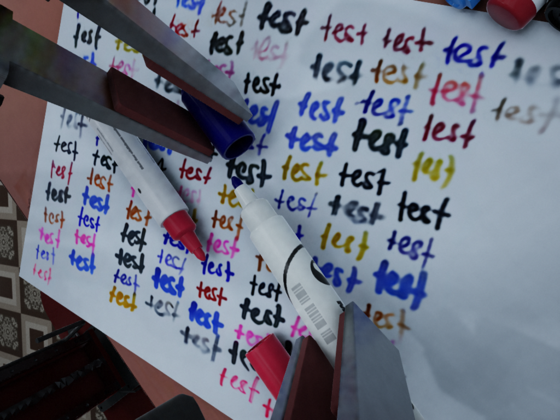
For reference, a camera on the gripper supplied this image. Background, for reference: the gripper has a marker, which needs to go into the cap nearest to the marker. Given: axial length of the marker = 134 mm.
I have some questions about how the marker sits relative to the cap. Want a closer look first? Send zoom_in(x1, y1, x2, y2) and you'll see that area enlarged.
zoom_in(170, 120, 290, 240)
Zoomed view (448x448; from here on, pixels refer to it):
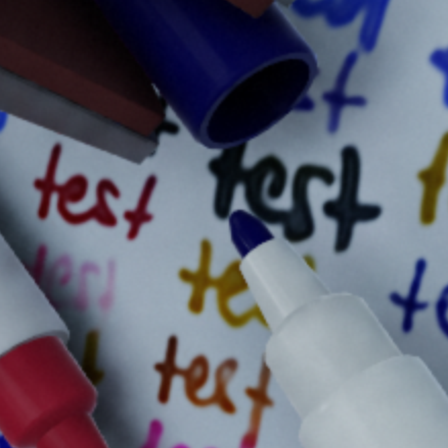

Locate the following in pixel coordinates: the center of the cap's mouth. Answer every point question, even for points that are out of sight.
[259, 102]

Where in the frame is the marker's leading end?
[233, 210]

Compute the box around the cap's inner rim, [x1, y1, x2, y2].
[207, 58, 309, 143]

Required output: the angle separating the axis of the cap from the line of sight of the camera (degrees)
66

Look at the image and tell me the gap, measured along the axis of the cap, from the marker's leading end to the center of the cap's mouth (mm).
6.0

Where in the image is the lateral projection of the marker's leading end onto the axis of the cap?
[290, 142]

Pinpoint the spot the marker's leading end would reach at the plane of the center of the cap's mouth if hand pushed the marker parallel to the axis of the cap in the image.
[203, 170]

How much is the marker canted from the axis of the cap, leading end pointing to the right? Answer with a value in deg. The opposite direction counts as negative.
2

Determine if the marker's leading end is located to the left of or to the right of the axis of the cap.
Left

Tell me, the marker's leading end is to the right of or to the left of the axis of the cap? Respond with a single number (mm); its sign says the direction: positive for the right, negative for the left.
-9.6

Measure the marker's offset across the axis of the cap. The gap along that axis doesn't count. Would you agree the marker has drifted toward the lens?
No

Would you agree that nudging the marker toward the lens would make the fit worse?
No

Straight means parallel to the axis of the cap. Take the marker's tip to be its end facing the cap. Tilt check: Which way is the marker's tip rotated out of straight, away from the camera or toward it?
The tip is rotated 6° away from the camera.

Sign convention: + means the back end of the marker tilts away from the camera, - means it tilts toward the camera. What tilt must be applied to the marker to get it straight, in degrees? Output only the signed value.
+6
